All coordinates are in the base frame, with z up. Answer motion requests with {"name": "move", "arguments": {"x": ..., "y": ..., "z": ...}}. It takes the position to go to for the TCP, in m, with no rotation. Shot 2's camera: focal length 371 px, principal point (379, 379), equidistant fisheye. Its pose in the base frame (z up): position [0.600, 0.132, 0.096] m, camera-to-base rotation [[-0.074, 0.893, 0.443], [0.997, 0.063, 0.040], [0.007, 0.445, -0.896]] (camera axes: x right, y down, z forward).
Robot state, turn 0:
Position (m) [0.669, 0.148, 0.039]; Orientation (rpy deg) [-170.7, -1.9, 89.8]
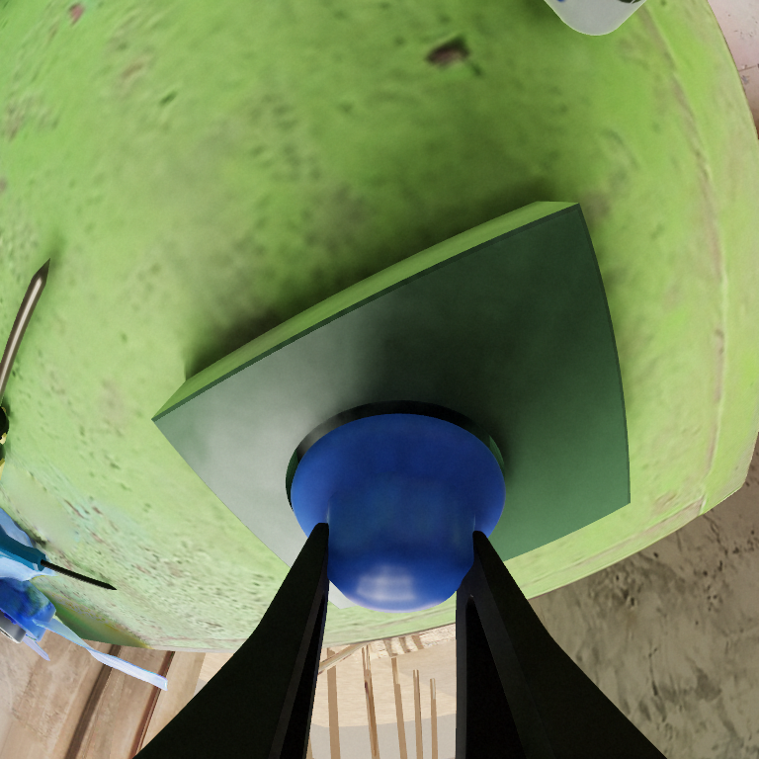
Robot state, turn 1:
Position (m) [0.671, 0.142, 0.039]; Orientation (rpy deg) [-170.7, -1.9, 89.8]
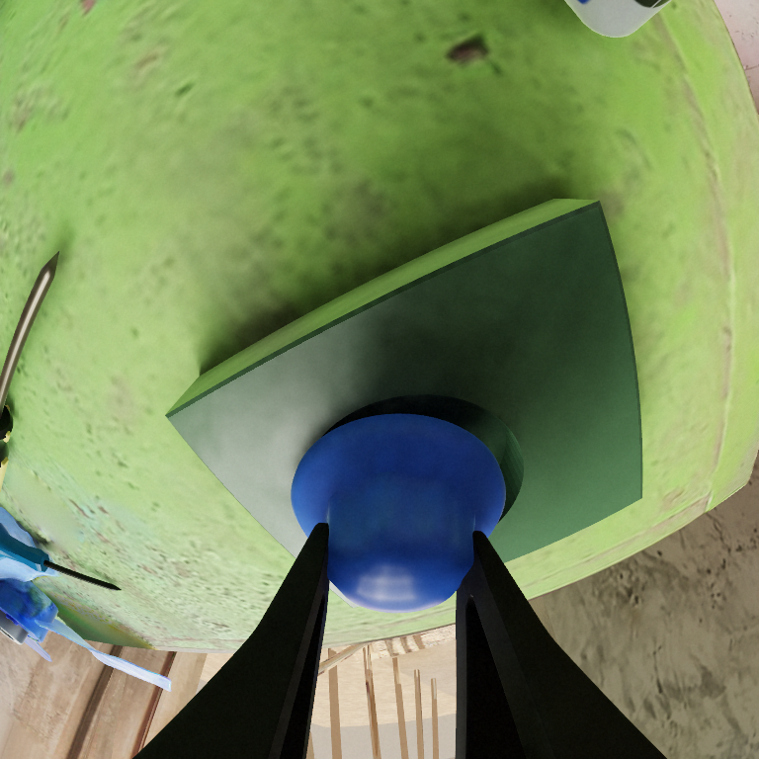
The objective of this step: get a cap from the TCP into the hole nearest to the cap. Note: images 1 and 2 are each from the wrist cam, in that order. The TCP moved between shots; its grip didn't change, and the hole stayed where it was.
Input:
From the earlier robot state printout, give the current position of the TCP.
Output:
[0.671, 0.142, 0.039]
